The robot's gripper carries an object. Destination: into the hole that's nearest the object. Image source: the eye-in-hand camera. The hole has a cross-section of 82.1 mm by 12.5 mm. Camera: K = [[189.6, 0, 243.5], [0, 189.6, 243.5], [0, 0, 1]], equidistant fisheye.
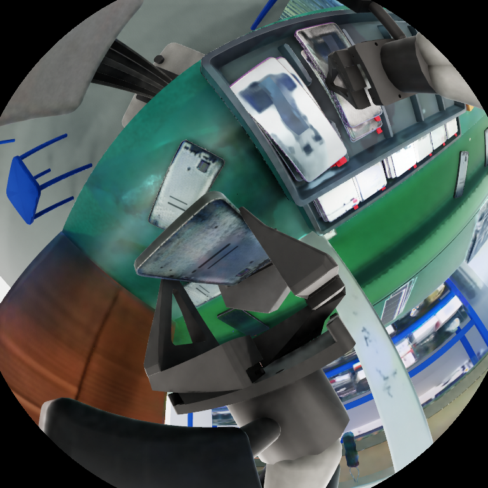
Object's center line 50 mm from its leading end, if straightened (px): [240, 262]
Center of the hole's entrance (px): [250, 271]
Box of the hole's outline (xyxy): [224, 254, 277, 287]
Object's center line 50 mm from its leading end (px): [241, 262]
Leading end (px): [256, 268]
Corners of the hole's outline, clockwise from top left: [224, 279], [273, 254], [277, 262], [227, 287]
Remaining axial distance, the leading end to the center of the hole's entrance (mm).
Can't tell exactly from this far: roughly 0 to 19 mm. A closer look would help.
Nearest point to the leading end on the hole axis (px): [246, 270]
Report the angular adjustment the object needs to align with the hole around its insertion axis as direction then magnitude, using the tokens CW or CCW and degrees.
CW 8
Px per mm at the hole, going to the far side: 0.7
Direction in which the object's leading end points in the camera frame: [0.37, 0.23, 0.90]
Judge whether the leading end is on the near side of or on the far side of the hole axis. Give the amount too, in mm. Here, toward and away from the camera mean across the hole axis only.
Near side, 12.0 mm
